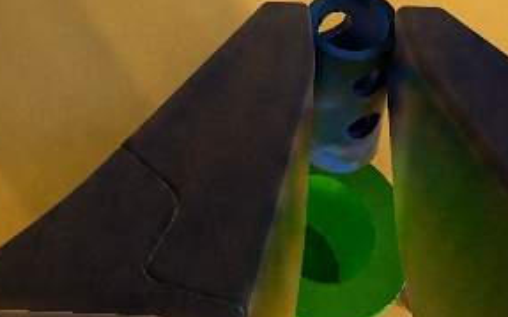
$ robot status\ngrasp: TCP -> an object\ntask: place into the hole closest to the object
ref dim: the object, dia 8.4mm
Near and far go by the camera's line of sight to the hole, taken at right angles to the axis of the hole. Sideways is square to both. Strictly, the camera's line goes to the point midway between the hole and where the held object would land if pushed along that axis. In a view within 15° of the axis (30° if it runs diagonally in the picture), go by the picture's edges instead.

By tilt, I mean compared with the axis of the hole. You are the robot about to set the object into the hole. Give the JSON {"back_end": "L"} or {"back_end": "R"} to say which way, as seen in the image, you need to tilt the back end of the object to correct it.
{"back_end": "R"}
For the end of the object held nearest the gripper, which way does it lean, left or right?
left
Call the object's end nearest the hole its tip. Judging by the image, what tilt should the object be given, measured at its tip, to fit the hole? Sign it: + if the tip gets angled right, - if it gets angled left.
-16°
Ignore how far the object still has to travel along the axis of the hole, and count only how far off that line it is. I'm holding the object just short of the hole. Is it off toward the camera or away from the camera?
It's off away from the camera.
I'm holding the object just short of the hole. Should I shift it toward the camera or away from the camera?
I should shift it toward the camera.
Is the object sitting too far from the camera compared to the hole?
Yes
